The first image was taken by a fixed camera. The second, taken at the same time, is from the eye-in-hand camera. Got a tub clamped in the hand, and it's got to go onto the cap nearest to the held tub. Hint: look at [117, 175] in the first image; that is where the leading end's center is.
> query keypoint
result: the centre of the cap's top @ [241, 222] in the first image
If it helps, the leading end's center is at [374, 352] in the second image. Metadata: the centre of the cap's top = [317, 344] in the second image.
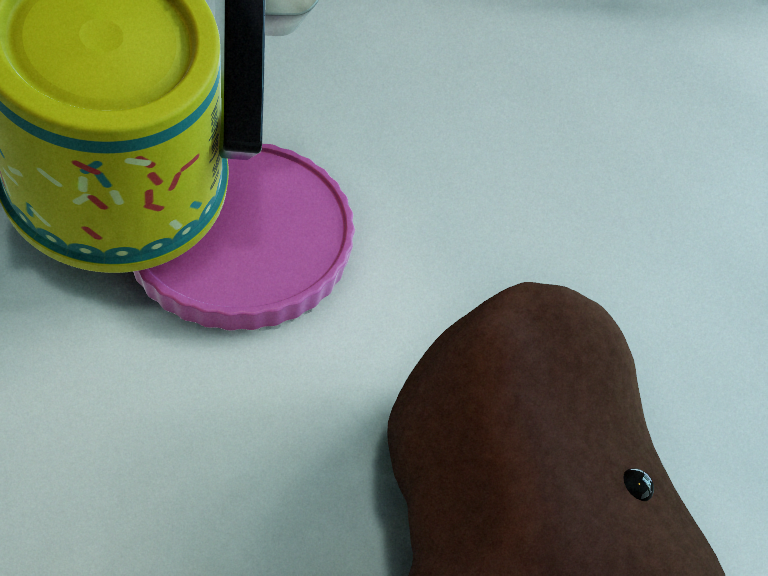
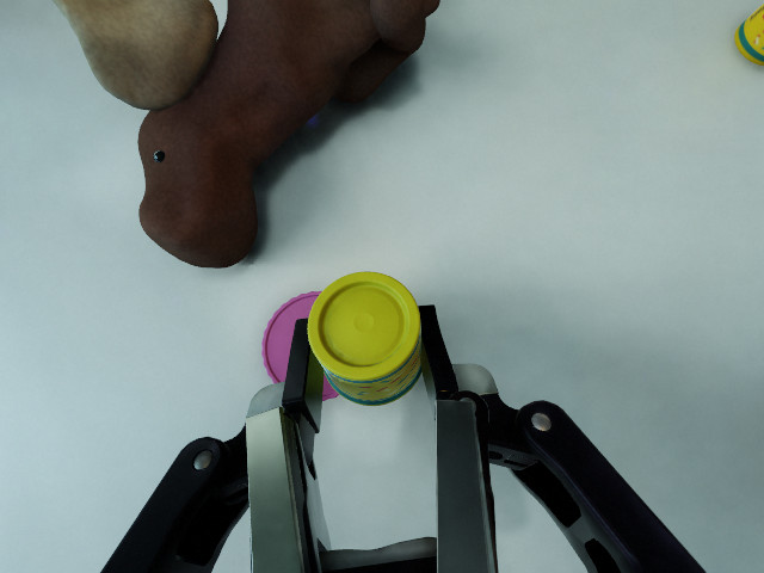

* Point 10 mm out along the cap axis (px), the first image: [241, 193]
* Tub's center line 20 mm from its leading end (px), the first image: [111, 124]
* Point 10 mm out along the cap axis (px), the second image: [315, 344]
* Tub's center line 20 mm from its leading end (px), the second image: [370, 341]
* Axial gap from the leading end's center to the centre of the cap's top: 9.8 mm
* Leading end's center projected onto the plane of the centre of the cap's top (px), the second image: [373, 351]
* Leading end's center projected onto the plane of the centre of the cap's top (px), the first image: [123, 204]

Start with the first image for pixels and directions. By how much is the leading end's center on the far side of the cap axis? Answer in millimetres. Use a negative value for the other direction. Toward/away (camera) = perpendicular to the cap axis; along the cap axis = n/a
8.2

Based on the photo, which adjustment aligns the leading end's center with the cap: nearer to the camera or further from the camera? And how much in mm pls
8.2 mm nearer

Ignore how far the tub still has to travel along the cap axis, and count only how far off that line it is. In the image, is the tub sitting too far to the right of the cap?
No

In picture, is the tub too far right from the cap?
No

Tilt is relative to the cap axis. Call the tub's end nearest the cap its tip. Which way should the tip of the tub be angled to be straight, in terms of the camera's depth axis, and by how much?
Toward the camera, 15°

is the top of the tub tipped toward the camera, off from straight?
yes

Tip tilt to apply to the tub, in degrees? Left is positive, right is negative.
-4°

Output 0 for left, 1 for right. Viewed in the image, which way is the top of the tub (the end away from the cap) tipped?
1

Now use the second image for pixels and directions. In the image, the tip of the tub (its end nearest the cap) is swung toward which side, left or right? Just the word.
right

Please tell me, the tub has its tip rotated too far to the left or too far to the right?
Too far to the right.
